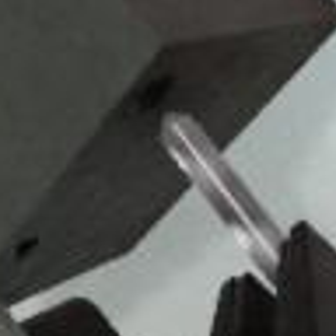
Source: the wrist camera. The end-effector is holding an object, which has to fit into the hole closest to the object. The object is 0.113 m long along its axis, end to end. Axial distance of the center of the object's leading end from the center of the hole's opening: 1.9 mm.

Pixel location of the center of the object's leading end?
(165, 114)

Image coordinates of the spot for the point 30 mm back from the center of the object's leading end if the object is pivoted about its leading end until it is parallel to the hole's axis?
(255, 225)

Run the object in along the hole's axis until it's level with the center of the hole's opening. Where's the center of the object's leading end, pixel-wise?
(160, 107)

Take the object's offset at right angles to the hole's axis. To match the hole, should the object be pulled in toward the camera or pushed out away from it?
Pulled in

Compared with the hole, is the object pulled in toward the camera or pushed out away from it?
Pushed out

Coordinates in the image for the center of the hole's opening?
(151, 95)

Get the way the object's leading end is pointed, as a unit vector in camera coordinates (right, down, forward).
[-0.60, -0.78, 0.16]

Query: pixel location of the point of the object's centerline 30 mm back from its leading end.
(253, 227)

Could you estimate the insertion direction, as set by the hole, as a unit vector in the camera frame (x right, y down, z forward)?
[-0.62, -0.77, 0.17]

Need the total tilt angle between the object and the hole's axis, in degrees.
1°
